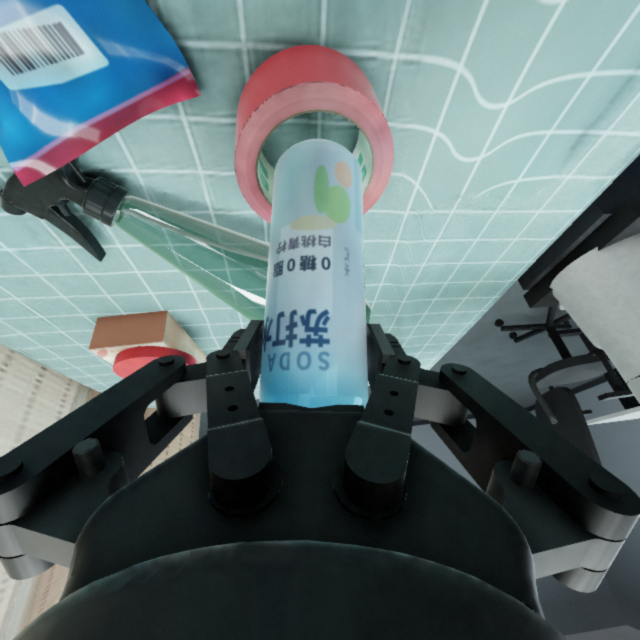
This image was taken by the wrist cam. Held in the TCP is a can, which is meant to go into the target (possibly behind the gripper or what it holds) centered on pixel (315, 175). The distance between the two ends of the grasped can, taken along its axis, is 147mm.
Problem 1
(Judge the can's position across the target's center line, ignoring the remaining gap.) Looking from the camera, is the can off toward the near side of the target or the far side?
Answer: Near side
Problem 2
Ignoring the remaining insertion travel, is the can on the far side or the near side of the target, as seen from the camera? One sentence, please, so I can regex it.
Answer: It is on the near side.
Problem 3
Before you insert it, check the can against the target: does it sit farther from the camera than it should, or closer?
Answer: Closer
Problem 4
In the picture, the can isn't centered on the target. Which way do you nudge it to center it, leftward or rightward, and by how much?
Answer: Leftward, 2 mm
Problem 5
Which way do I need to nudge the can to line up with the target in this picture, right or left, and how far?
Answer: Left, 2 mm
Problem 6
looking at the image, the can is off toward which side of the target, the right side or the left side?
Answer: the right side
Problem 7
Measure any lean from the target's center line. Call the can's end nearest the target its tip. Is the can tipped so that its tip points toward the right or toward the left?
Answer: Its tip points toward the right.
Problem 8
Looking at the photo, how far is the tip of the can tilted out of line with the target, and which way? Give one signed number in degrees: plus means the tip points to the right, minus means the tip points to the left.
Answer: 9.3°
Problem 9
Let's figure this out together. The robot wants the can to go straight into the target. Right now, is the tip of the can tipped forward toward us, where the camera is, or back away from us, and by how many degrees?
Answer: Forward toward us, 13.0 degrees.
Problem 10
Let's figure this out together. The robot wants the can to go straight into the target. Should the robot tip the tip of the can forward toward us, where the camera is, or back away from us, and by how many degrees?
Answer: Back away from us, 13.0 degrees.
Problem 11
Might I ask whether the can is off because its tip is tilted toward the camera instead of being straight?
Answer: Yes
